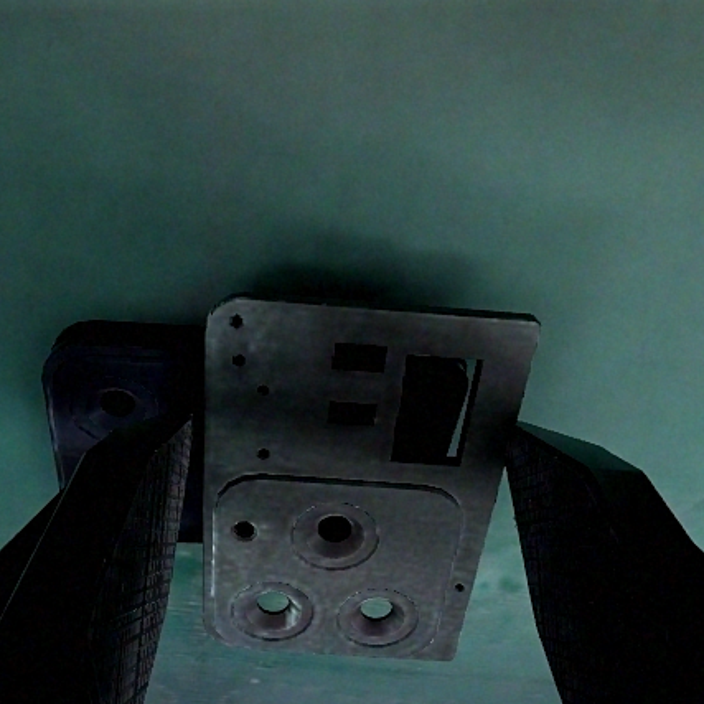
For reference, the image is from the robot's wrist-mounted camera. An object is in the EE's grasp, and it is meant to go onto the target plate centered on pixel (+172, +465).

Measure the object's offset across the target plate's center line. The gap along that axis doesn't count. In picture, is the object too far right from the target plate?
Yes
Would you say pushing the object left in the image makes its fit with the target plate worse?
No
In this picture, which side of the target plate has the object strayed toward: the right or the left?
It has strayed toward the right.
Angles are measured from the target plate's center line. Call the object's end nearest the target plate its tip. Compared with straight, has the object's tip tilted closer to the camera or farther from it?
Farther from the camera.
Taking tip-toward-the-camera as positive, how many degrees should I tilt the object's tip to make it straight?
9 degrees
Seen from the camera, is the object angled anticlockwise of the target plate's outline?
Yes
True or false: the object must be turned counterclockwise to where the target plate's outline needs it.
False
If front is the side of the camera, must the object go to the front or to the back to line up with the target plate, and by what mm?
To the back, 2.1 mm.
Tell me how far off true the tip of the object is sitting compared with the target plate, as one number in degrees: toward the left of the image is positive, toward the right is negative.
-5°
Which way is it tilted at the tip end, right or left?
right
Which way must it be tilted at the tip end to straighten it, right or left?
left
